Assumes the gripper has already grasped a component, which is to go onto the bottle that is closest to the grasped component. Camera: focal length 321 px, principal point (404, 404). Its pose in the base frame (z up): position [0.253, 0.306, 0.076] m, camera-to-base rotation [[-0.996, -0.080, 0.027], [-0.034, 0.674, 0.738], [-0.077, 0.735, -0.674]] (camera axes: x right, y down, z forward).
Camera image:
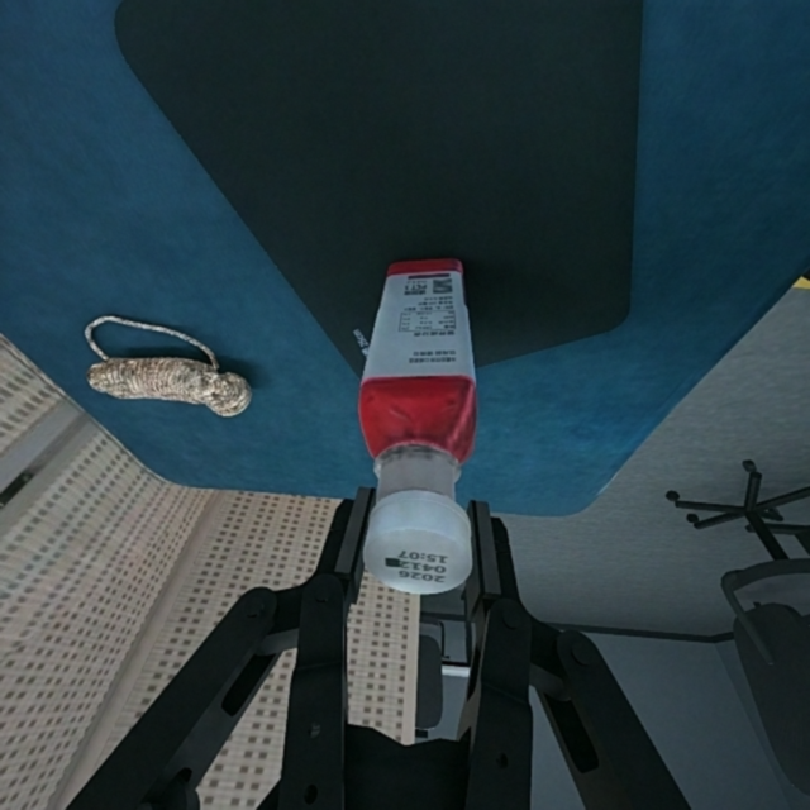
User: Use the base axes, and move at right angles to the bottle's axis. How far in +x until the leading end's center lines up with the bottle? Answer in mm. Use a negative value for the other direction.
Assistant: 2.0
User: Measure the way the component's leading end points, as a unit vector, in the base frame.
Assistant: [-0.03, 0.26, -0.96]
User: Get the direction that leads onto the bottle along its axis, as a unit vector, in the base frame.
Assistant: [0.00, 0.00, -1.00]
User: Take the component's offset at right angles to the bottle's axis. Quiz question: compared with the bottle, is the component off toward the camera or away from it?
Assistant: Toward it
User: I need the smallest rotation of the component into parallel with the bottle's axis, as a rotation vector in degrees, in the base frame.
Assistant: [-15, -2, 0]
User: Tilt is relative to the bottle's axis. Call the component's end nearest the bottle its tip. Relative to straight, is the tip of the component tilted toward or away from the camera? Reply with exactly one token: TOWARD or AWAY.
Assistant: AWAY
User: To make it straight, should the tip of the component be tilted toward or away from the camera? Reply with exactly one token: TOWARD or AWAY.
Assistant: TOWARD
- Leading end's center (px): (419, 525)
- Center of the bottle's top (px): (415, 506)
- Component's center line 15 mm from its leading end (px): (416, 560)
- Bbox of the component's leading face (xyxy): [369, 489, 470, 555]
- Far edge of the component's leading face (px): (417, 555)
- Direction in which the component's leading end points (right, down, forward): [0.10, -0.53, 0.84]
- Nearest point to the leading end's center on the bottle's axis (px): (413, 527)
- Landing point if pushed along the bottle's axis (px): (420, 503)
